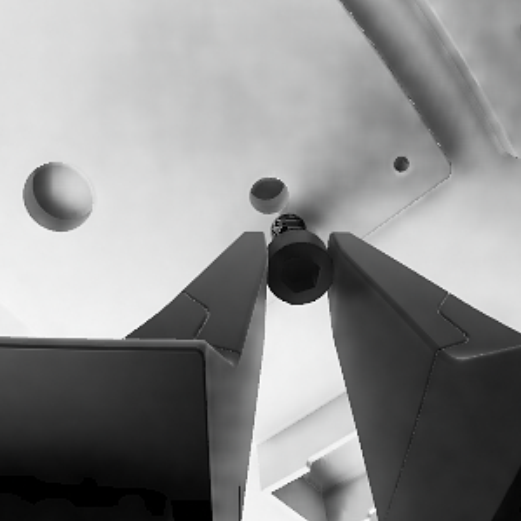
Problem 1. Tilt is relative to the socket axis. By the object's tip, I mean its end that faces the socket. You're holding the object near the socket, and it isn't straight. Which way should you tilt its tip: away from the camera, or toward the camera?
toward
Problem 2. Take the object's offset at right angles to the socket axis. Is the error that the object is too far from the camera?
Yes
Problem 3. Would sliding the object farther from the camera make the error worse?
Yes
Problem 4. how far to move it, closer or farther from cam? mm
closer, 8.7 mm
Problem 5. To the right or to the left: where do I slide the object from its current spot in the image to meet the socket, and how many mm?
To the left, 2.0 mm
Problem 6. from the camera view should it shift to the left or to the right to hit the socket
to the left
